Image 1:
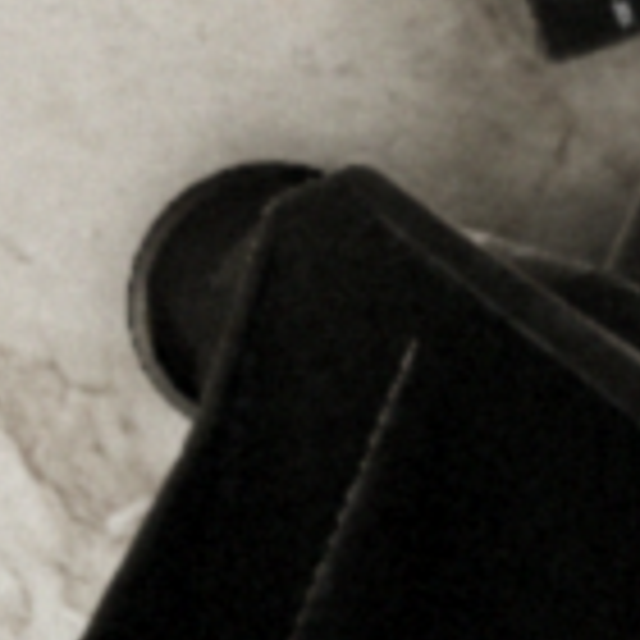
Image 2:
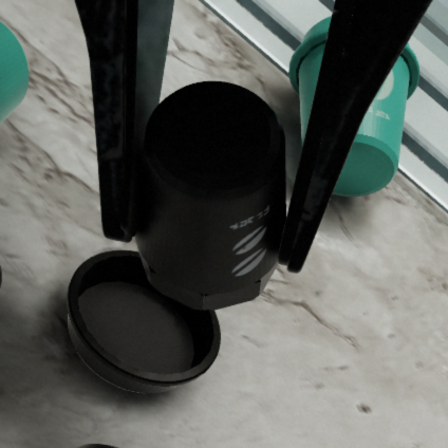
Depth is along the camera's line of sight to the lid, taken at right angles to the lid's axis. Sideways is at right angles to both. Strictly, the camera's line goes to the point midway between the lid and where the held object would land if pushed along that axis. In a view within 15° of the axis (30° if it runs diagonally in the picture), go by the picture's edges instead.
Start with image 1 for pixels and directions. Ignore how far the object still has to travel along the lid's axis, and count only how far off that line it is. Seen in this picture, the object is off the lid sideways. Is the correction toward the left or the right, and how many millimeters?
Toward the right, 1.6 mm
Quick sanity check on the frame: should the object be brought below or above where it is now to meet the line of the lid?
Below
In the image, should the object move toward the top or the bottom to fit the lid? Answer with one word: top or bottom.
bottom
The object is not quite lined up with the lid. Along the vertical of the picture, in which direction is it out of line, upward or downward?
Upward
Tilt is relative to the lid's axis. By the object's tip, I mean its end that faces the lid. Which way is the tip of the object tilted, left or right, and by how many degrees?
Left, 26 degrees
